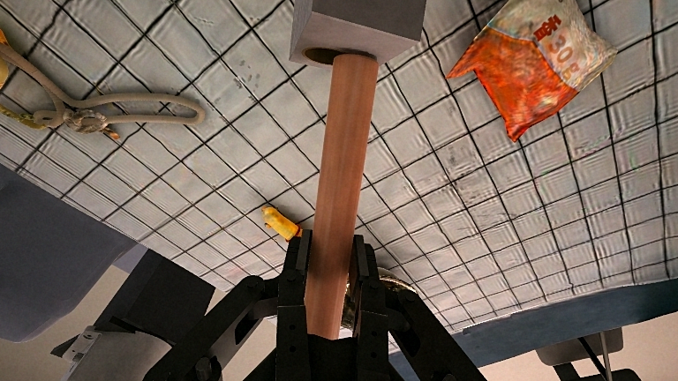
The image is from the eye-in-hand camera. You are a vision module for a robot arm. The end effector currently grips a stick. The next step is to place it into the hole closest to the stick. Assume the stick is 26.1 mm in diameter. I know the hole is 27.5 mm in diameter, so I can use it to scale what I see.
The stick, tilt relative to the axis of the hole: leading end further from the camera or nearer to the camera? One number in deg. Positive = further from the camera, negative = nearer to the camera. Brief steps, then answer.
If it were straight, the stick would be seen about 72° from end-on
It's seen about 75° from end-on
Its tail end leans 75 - 72 = 3° further from the camera, so its leading end points nearer to the camera
Answer: -3
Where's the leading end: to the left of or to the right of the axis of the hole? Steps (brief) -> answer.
Leading end at (356, 60), hole at (327, 57)
Gap along the axis ≈ 1.5 mm
Pushed straight in, it lands at (356, 57)
Its miss has a component of 28.8 px to the right
Scale that way ≈ 1.73 px/mm
Offset = 28.8 / 1.73 = 16.6 mm
Answer: Right
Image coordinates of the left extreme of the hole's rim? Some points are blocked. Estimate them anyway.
(304, 53)
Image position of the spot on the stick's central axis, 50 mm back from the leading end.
(344, 148)
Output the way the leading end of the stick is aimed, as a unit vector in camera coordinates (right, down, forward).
[0.13, -0.98, -0.17]
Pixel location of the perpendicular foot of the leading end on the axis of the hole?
(327, 59)
